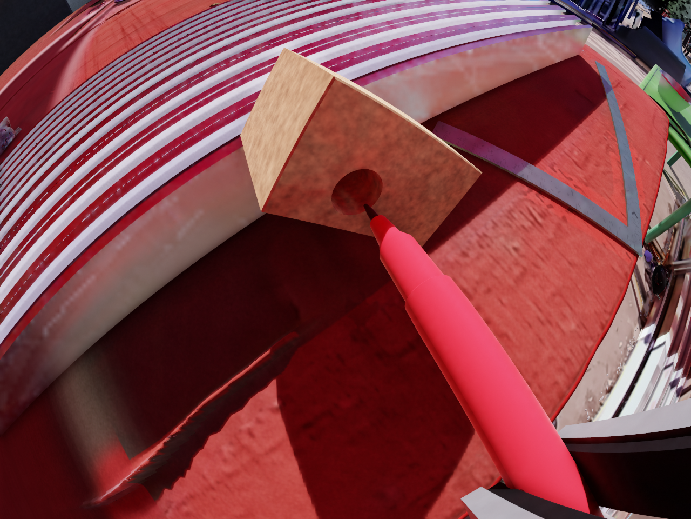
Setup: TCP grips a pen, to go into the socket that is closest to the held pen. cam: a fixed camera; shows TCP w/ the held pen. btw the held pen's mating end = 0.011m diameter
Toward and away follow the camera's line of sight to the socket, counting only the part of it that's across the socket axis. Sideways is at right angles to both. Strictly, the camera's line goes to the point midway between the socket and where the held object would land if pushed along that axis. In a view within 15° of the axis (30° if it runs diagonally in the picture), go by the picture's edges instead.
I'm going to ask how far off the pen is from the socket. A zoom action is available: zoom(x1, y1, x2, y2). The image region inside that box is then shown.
zoom(230, 120, 440, 330)
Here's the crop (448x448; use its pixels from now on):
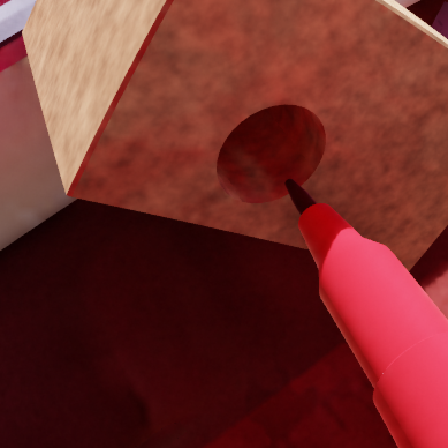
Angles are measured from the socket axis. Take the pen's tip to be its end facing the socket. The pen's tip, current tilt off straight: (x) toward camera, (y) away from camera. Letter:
y
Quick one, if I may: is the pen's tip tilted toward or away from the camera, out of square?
Away
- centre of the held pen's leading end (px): [287, 180]
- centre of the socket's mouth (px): [272, 156]
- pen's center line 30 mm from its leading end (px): [416, 360]
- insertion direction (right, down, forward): [-0.38, -0.70, 0.60]
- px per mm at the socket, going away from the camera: 5.7
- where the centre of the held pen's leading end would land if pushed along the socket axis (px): [270, 157]
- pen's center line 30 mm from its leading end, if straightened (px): [418, 369]
